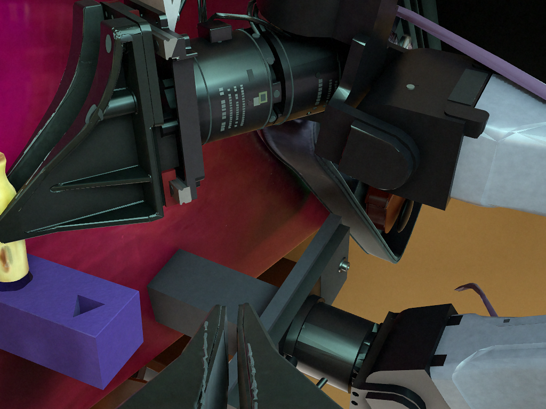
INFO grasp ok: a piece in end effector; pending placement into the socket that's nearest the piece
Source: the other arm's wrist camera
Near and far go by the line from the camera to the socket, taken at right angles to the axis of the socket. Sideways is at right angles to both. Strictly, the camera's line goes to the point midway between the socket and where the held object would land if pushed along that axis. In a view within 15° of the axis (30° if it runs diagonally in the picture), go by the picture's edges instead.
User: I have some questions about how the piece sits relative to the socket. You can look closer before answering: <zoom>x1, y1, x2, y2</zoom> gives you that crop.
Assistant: <zoom>0, 220, 100, 320</zoom>
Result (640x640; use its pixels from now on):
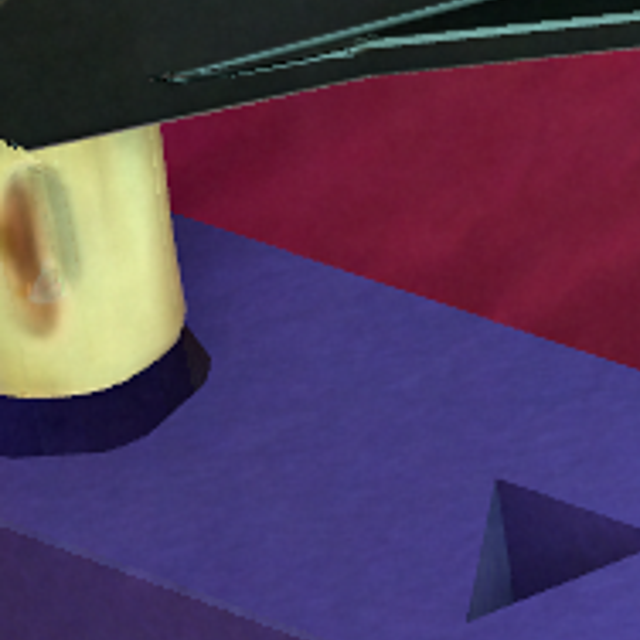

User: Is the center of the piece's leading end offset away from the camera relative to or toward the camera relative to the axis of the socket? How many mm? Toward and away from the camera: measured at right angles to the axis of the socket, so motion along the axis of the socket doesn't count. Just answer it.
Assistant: 5 mm toward

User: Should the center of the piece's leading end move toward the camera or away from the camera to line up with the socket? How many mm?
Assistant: 5 mm away

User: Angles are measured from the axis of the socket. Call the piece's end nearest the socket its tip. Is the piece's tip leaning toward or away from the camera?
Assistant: It's leaning toward the camera.

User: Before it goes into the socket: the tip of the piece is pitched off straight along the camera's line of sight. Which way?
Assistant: Toward the lens

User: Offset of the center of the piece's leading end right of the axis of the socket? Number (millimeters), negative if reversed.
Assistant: 0

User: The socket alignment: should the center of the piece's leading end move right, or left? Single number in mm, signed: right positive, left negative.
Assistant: 0
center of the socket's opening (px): x=79, y=378
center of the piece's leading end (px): x=75, y=349
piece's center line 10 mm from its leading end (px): x=54, y=244
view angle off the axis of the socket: 52 deg
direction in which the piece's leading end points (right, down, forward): [0.00, 0.90, 0.43]
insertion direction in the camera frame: [-0.05, 0.84, 0.54]
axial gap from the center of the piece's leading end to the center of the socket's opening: 7 mm
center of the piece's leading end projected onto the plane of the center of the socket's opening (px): x=90, y=412
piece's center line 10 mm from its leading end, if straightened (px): x=54, y=253
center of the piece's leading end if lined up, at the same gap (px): x=65, y=316
